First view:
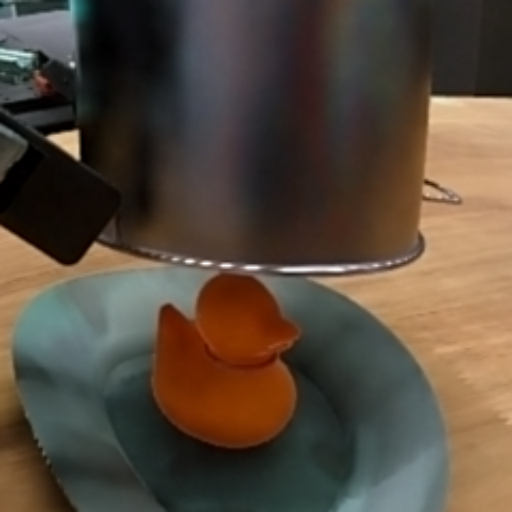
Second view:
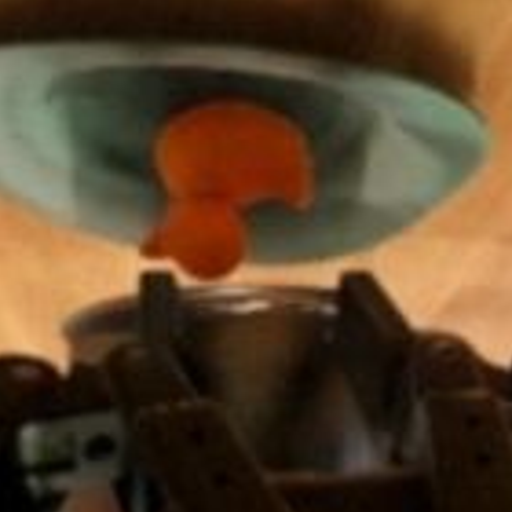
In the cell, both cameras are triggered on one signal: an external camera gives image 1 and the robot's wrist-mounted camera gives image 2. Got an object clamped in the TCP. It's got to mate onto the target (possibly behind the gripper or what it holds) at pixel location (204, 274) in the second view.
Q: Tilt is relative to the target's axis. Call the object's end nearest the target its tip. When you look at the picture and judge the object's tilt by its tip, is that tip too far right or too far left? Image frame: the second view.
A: The tip is too far left.

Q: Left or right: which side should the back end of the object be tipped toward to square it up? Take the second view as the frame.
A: Left

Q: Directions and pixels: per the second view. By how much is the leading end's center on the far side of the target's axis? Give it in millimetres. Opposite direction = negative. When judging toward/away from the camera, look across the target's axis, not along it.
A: +8.9

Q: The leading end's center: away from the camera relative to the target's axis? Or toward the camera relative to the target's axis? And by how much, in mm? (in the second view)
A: Away, 8.9 mm

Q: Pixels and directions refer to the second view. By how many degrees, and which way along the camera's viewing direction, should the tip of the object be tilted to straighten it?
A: 5° away from the camera
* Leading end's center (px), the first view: (250, 220)
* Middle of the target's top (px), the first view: (235, 279)
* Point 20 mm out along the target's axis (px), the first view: (235, 213)
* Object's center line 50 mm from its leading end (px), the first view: (251, 42)
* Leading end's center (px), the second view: (226, 330)
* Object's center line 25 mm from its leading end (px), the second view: (228, 415)
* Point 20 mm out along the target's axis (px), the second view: (198, 340)
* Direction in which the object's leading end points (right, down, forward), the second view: [-0.01, -0.90, 0.43]
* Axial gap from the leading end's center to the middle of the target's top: 13.2 mm
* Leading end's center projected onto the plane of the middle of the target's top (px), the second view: (229, 288)
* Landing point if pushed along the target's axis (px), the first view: (249, 262)

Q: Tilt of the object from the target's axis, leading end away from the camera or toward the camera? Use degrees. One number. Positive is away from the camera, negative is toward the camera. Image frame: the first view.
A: -8

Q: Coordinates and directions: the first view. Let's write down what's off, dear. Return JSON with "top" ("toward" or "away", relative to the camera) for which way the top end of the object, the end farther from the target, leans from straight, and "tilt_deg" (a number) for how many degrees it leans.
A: {"top": "away", "tilt_deg": 8}
